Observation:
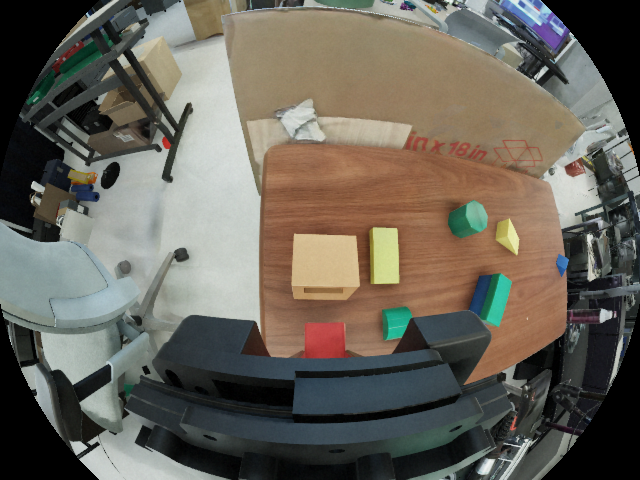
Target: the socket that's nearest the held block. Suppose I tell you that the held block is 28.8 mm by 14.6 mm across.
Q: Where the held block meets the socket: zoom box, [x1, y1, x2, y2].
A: [270, 270, 380, 380]
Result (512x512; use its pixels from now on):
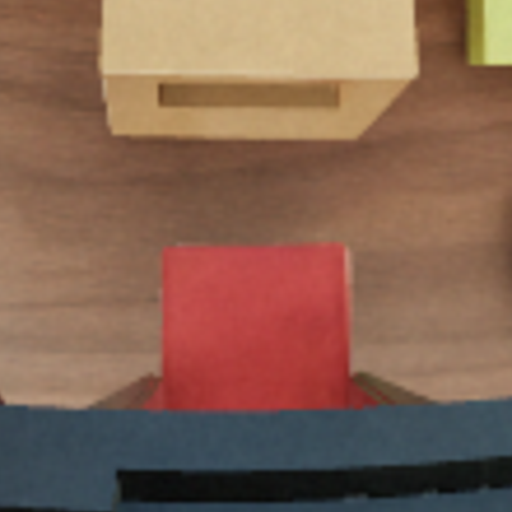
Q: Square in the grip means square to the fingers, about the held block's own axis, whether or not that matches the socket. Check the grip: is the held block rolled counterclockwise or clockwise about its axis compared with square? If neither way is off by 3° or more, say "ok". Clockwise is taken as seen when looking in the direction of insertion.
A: Counterclockwise
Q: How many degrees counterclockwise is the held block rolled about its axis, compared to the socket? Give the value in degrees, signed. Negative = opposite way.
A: 13
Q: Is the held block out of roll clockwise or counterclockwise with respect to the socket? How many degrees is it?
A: Counterclockwise, 13°
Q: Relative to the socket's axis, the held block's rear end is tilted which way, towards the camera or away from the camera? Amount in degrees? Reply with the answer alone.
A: Away, 2°
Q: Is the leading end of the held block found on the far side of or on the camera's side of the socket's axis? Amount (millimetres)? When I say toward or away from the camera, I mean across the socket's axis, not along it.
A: Can't tell exactly from this view: probably between 11.0 mm to the camera's side and 3.0 mm to the far side. A closer look or another angle would help.
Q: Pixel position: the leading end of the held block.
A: (258, 247)
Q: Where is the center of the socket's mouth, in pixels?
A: (254, 96)
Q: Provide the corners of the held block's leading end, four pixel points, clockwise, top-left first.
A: (159, 245), (346, 241), (350, 247), (178, 251)
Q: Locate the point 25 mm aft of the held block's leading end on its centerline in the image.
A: (259, 401)
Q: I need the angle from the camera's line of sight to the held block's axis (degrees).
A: 86°
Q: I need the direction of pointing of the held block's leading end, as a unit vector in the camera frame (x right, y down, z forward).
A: [-0.01, -0.91, 0.42]
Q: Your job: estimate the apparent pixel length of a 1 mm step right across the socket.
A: 6.1
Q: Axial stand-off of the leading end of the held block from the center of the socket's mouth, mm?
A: 25.0 mm
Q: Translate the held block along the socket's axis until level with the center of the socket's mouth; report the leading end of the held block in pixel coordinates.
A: (256, 97)
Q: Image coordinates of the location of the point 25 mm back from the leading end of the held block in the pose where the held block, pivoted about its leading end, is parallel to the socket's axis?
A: (259, 401)
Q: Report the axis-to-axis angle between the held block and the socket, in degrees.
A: 2°
